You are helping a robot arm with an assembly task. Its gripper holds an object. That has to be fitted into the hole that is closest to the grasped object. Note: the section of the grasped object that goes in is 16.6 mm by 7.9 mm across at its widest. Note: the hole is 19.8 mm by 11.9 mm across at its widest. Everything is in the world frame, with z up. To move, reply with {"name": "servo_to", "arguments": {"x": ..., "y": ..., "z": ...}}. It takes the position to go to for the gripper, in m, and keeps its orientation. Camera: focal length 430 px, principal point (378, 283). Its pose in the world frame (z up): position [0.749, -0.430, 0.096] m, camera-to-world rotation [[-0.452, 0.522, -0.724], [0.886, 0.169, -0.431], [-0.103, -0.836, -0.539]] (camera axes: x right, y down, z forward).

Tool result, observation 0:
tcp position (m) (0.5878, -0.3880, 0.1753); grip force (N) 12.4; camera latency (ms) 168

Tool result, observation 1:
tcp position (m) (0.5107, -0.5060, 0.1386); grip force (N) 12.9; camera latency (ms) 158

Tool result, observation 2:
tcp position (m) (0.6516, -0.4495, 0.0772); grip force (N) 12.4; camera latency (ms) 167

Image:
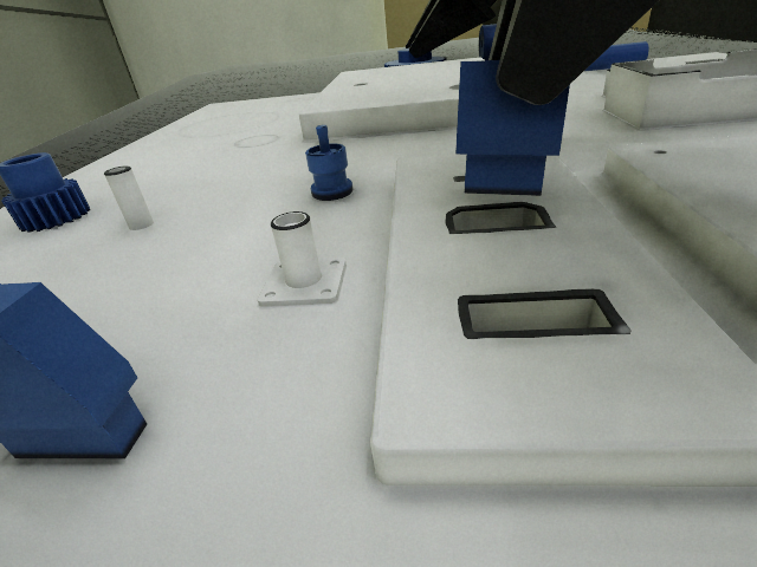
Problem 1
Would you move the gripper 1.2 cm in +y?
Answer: {"name": "servo_to", "arguments": {"x": 0.6516, "y": -0.4375, "z": 0.0772}}
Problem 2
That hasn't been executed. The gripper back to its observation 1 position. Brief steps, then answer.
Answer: Now at (0.6516, -0.4495, 0.0772)
Move by (-0.1409, -0.0565, 0.0614)
x: 0.6516 - 0.1409 = 0.5107
y: -0.4495 - 0.0565 = -0.5060
z: 0.0772 + 0.0614 = 0.1386
=> {"name": "servo_to", "arguments": {"x": 0.5107, "y": -0.5060, "z": 0.1386}}
